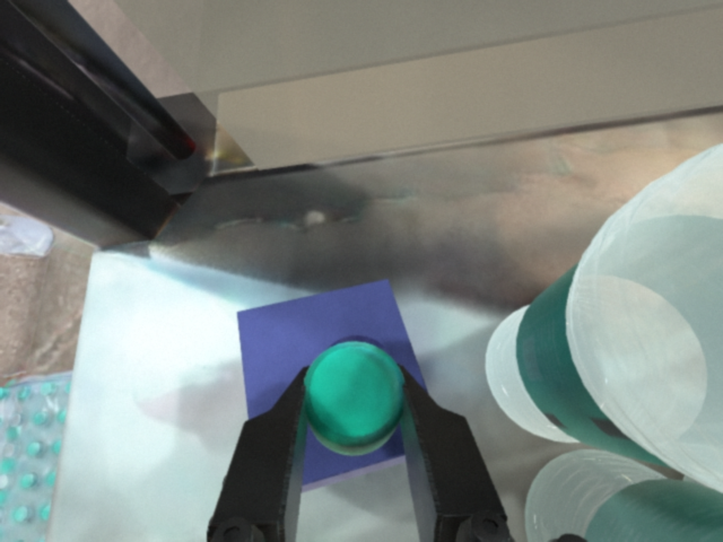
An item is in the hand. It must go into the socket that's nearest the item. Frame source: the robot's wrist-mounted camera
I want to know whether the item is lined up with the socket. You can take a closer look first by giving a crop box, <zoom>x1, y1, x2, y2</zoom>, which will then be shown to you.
<zoom>150, 192, 500, 542</zoom>
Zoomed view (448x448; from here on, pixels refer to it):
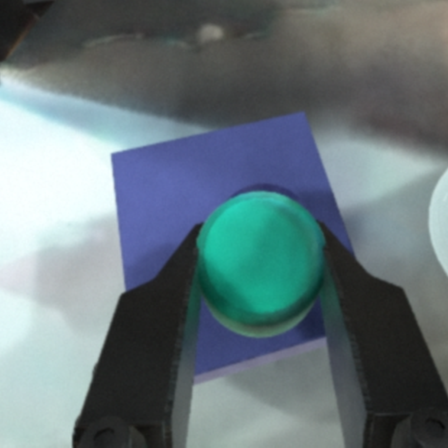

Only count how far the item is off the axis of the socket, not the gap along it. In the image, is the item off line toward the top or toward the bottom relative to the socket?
Toward the bottom

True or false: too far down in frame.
True
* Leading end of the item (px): (259, 271)
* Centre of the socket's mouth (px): (264, 230)
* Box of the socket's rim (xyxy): [213, 183, 314, 283]
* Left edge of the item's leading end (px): (199, 270)
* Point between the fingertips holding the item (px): (259, 228)
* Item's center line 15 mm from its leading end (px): (261, 254)
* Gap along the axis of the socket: 23.0 mm
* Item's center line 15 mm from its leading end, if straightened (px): (260, 255)
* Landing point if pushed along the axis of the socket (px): (259, 290)
